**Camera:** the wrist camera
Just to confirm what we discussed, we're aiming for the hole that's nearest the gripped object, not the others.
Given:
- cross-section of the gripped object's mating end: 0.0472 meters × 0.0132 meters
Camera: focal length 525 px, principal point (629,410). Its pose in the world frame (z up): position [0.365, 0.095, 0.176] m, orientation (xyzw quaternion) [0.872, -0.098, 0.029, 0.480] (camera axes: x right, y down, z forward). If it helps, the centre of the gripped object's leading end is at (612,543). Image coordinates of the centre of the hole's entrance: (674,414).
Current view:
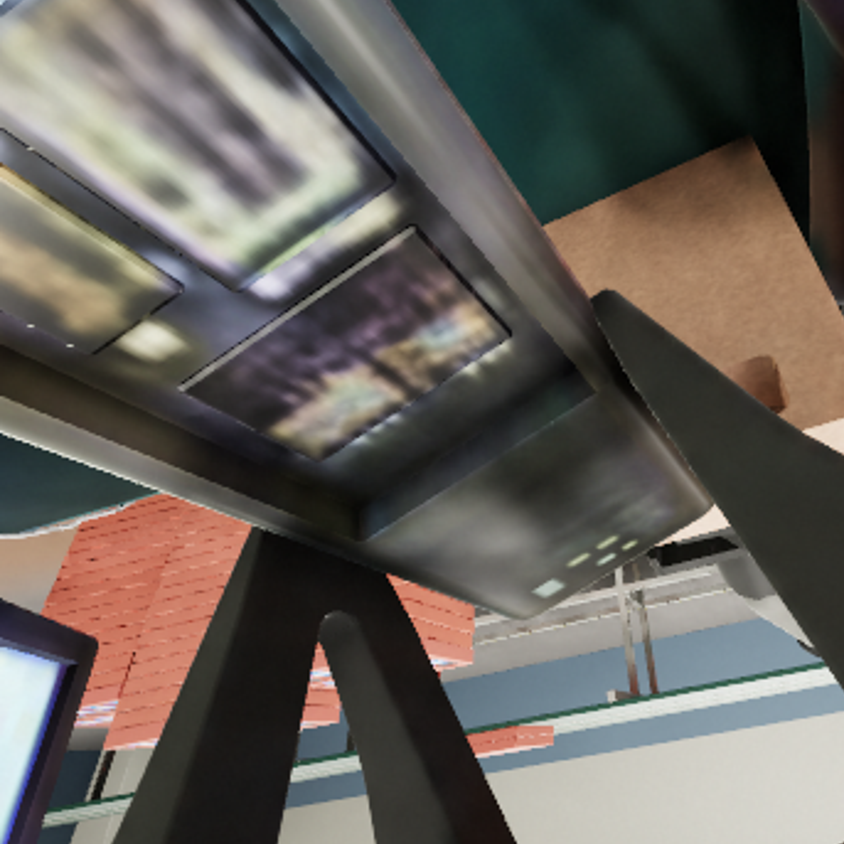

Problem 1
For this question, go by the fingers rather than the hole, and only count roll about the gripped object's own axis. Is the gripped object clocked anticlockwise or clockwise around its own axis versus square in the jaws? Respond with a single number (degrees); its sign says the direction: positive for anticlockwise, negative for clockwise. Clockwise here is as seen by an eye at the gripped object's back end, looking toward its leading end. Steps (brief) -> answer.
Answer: Across its leading end, its midline runs from (522,598) to (705,486)
Square in the fingers, that would run from (522,598) to (705,486)
So it's rolled about 0°
So: 0
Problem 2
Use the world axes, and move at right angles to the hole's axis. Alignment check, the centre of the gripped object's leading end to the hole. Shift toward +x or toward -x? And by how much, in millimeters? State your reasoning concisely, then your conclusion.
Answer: Move to the right ≈ 13.2 mm, along [0.96, 0.22, 0.15]
Move toward the bottom of the picture ≈ -29.3 mm, along [-0.15, -0.03, 0.99]
x: 13.2 × 0.96 + -29.3 × -0.15 = 17.1 mm
So: +x, 17.1 mm
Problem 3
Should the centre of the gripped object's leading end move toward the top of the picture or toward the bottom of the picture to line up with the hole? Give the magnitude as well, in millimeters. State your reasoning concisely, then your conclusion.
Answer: Leading end at (612,543), hole at (674,414)
Gap along the axis ≈ 3.9 mm
Pushed straight in, it lands at (620,548)
Its miss has a component of 124.8 px toward the bottom of the picture
Scale that way ≈ 4.26 px/mm
Offset = 124.8 / 4.26 = 29.3 mm
So: up, 29.3 mm
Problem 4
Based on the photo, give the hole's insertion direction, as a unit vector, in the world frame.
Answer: [0.22, -0.98, 0.00]
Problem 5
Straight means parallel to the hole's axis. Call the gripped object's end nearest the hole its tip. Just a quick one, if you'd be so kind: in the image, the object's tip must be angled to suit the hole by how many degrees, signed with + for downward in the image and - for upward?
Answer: -4°
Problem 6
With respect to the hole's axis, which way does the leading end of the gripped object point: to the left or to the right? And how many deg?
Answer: right, 2°
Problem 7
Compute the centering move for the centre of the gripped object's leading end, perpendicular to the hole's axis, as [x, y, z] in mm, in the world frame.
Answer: [17.1, 3.9, -26.9]
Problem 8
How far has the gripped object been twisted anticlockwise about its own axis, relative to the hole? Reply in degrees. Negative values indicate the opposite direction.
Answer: 16
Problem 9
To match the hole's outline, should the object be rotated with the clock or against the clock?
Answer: with
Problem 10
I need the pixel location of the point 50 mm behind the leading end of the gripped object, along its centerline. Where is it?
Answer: (451,420)
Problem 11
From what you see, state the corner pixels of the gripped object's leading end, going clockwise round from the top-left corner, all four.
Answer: (516,572), (692,463), (720,510), (530,625)
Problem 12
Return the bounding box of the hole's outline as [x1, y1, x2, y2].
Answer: [574, 351, 793, 476]
